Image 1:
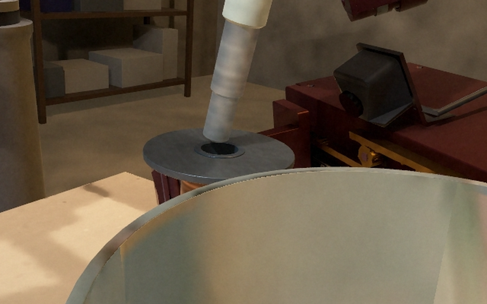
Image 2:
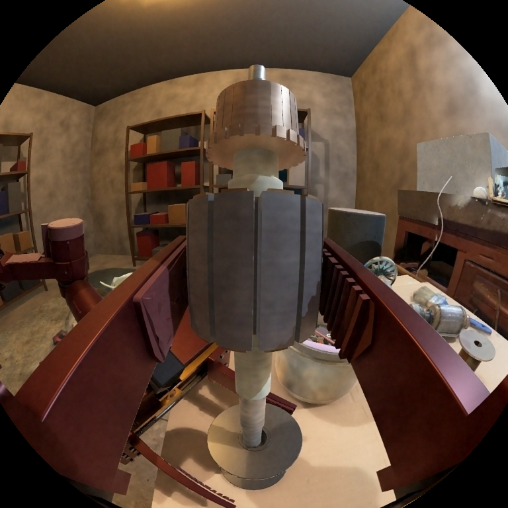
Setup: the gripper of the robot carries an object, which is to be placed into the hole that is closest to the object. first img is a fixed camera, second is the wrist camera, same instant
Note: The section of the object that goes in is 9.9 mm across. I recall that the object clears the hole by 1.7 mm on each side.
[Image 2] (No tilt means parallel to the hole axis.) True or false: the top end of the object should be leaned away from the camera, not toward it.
False
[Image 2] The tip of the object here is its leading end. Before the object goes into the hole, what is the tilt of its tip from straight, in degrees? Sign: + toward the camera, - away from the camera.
+12°
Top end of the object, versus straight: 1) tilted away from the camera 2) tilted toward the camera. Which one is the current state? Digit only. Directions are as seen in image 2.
1
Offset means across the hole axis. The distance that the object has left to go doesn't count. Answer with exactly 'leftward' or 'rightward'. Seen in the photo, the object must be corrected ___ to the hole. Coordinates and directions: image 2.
rightward
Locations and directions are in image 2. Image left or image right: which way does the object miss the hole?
Image left
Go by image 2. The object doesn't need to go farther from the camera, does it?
Yes, it does.
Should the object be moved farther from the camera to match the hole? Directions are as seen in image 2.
Yes
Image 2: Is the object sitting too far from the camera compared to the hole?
No
